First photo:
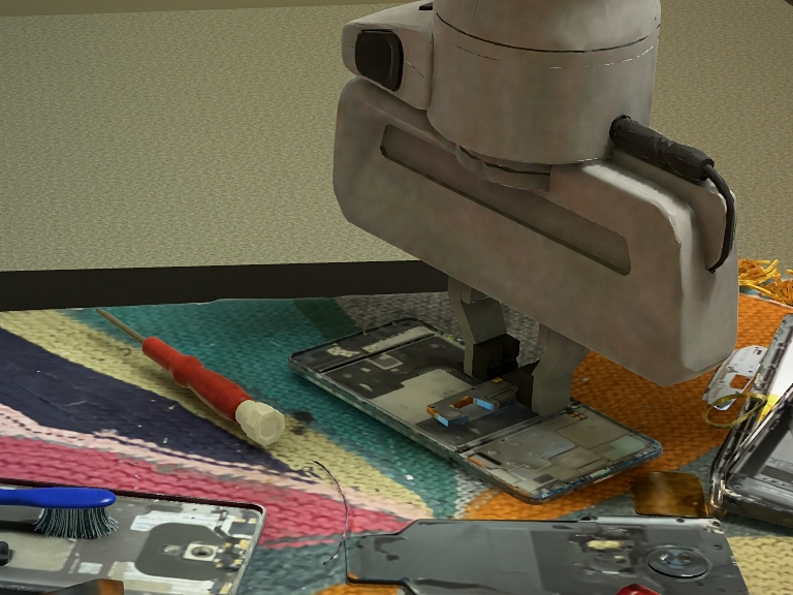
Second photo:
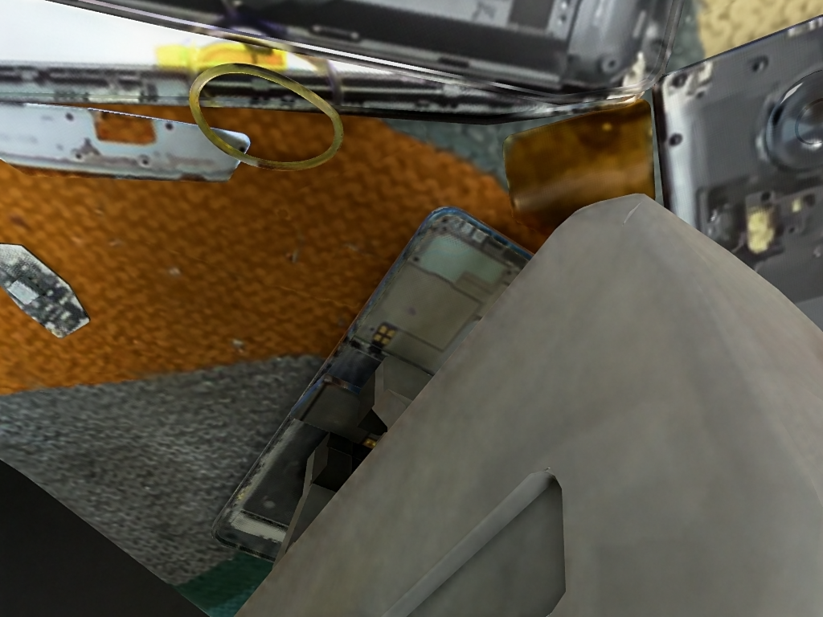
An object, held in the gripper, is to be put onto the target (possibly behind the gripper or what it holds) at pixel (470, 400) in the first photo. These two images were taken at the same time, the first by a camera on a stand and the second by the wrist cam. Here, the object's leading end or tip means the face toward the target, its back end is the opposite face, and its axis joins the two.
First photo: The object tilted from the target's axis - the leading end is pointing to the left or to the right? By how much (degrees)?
right, 1°
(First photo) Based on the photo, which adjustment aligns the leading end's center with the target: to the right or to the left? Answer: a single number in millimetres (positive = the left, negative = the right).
+10.2
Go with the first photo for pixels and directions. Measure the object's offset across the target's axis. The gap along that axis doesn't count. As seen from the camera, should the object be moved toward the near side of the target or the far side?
far
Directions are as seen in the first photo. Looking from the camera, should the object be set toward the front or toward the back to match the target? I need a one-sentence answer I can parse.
It should be set toward the back.
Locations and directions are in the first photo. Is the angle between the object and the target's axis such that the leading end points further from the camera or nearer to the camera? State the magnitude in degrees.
further, 1°
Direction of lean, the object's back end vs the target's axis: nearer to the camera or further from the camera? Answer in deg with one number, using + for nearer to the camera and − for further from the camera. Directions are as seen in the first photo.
+1
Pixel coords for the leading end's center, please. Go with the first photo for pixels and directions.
(495, 396)
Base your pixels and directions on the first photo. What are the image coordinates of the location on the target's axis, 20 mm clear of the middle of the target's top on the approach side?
(474, 357)
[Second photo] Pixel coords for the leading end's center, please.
(400, 432)
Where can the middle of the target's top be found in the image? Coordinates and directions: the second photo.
(403, 447)
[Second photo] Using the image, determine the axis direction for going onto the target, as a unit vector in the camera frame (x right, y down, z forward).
[-0.03, -0.53, 0.85]
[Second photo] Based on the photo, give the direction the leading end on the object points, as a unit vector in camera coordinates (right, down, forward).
[-0.05, -0.54, 0.84]
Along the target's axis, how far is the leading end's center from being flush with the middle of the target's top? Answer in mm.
3.3 mm
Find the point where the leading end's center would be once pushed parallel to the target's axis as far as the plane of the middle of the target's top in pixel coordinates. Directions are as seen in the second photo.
(400, 424)
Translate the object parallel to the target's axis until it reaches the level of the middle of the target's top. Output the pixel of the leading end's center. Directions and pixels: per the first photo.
(495, 404)
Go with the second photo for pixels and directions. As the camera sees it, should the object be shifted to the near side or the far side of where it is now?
the far side
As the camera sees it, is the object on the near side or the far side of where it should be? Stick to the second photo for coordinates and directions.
the near side
